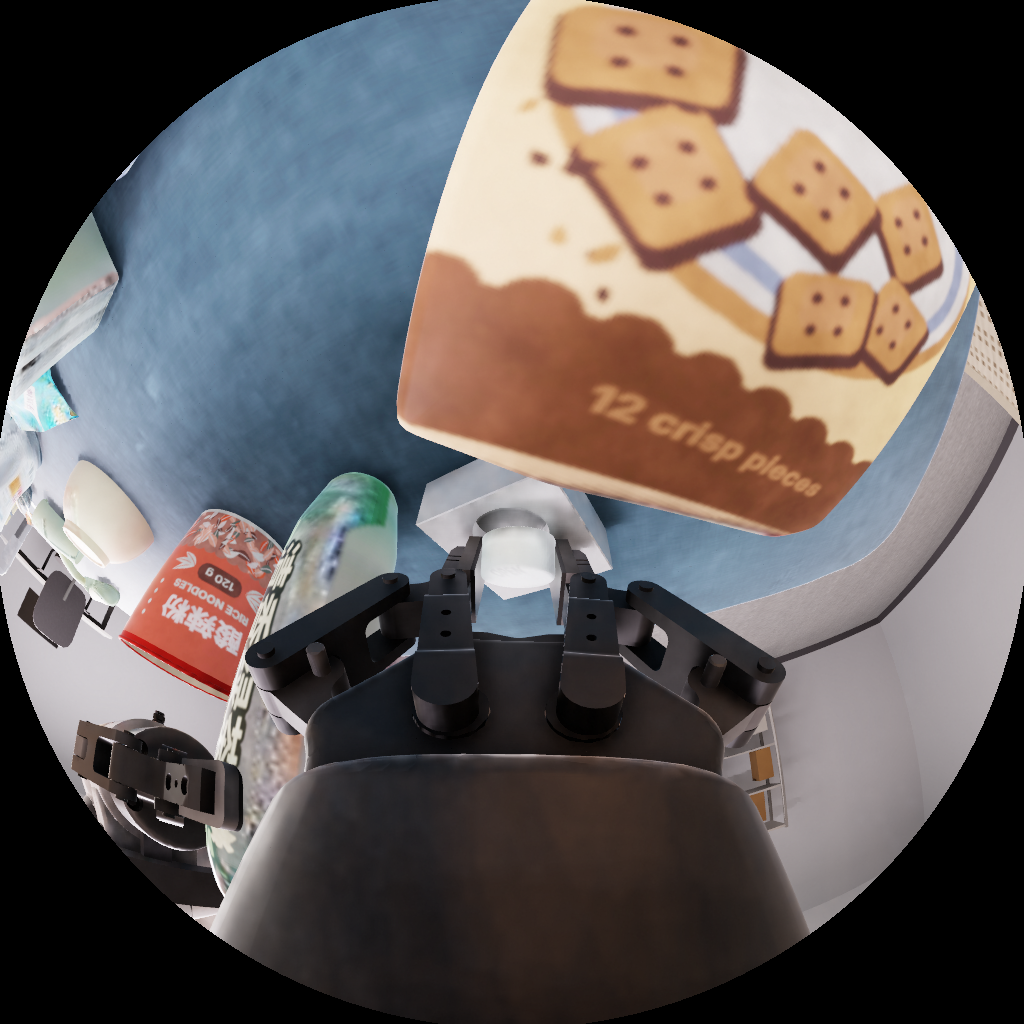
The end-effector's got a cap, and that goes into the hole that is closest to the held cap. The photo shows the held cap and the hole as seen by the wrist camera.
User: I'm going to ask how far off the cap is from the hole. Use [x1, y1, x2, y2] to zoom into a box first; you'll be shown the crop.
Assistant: [430, 450, 600, 620]
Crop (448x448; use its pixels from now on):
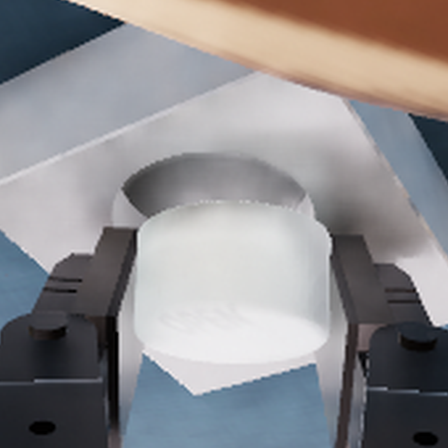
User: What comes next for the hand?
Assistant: Tilt the cap's back end 16 deg towards the camera, pivoting on its leading end. Move the cap 3.5 mm left and 3.0 mm away from the camera. Then push it straight in.
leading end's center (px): (234, 240)
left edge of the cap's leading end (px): (138, 237)
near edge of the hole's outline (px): (213, 151)
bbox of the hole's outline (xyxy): [112, 151, 314, 280]
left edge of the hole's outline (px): (112, 219)
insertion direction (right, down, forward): [0.02, -0.73, 0.68]
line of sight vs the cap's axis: 68 deg
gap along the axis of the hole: 6.3 mm
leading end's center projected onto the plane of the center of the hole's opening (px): (234, 210)
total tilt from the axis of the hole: 16 deg
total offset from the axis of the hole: 4.6 mm
